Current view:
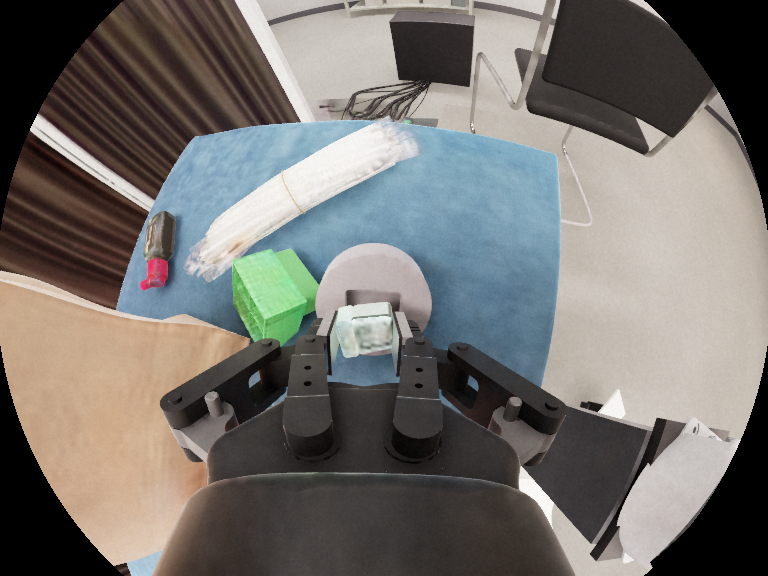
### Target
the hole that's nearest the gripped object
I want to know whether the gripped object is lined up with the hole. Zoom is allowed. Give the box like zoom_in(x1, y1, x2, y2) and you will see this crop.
zoom_in(290, 260, 440, 410)
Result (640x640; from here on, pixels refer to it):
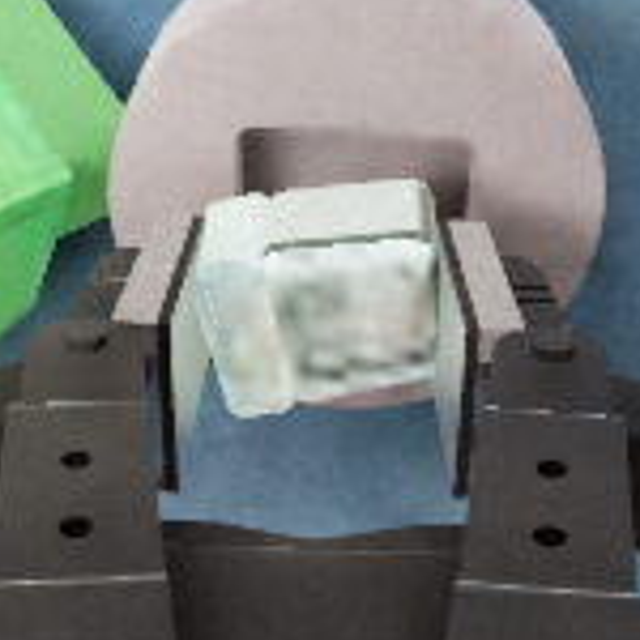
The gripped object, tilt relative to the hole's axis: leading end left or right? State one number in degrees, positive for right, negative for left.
-1
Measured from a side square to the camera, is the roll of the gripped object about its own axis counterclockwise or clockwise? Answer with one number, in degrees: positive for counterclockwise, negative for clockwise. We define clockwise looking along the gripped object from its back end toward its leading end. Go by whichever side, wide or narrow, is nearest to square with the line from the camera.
11
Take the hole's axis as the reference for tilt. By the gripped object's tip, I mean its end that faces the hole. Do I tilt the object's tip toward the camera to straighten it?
Yes.
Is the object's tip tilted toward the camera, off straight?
No.
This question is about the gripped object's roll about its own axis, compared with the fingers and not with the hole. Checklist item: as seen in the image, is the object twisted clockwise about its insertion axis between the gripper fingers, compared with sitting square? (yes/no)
No
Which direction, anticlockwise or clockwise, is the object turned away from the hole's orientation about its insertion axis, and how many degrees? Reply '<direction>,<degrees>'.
anticlockwise,11
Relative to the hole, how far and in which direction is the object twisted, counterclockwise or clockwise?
It's twisted 11° counterclockwise.
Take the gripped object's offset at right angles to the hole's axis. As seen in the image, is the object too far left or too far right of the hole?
Too far left
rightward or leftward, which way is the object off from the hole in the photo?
leftward
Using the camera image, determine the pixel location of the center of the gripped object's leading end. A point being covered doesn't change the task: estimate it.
(327, 257)
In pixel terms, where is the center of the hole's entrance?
(357, 214)
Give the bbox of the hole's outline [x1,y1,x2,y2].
[233, 126, 481, 295]
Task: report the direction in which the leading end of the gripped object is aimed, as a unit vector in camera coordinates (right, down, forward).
[-0.05, -0.36, 0.93]
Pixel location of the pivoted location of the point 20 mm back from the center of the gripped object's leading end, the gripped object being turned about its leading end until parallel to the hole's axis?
(326, 337)
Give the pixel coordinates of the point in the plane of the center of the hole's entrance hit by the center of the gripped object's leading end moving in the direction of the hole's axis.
(329, 215)
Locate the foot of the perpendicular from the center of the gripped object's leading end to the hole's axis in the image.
(357, 257)
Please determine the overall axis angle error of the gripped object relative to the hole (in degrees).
4 degrees
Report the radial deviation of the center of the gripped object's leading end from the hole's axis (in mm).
4.4 mm
